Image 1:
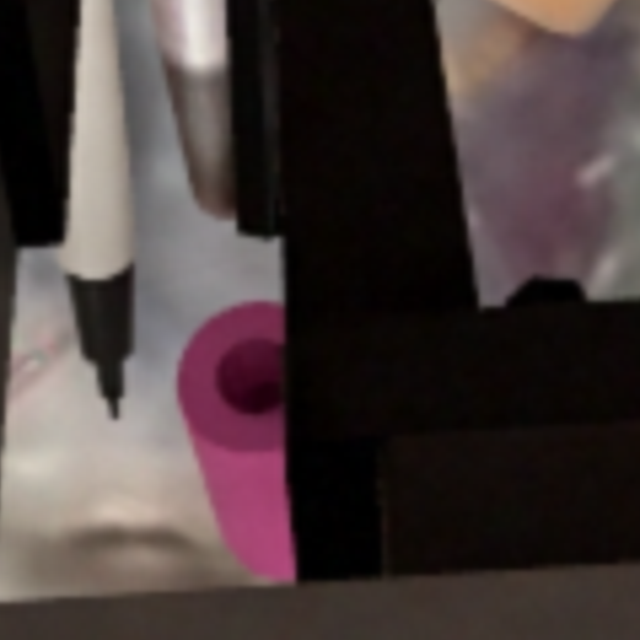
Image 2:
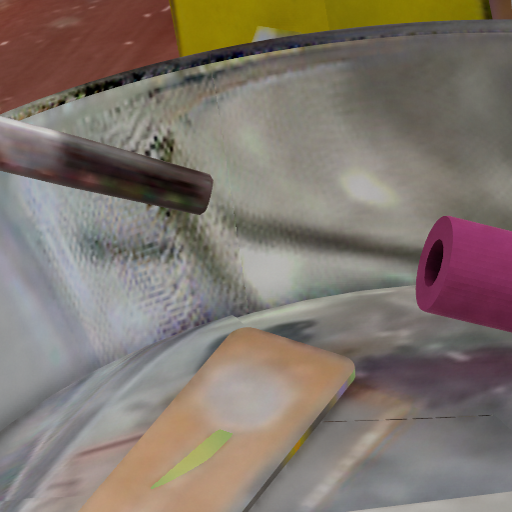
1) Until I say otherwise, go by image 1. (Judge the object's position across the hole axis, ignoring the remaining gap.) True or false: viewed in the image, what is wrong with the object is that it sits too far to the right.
True
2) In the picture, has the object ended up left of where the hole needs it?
No
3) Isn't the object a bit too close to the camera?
Yes
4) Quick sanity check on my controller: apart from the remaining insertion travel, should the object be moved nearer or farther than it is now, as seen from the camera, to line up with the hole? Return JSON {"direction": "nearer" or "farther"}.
{"direction": "farther"}
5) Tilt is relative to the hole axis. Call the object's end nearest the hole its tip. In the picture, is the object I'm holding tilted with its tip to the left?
Yes
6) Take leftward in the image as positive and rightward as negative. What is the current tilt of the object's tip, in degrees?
3°
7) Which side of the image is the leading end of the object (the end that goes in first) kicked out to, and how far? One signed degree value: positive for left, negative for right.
3°
